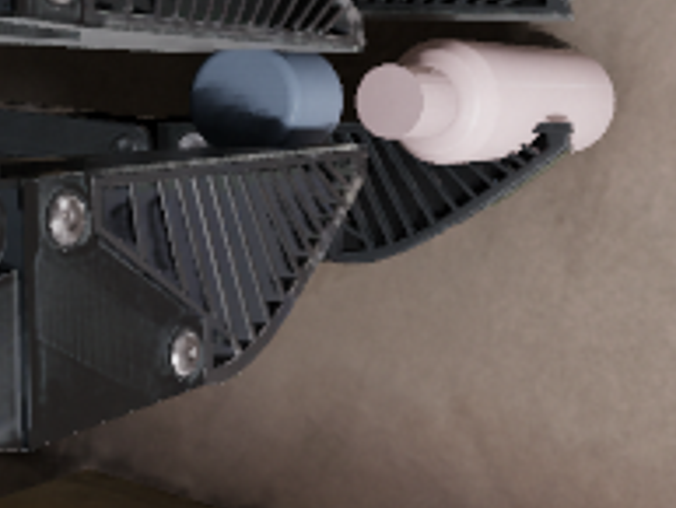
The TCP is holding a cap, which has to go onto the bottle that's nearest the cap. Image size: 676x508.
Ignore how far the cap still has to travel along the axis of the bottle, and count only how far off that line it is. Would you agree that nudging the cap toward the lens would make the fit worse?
No

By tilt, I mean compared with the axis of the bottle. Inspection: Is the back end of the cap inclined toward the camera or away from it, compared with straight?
The back end is inclined 9° toward the camera.
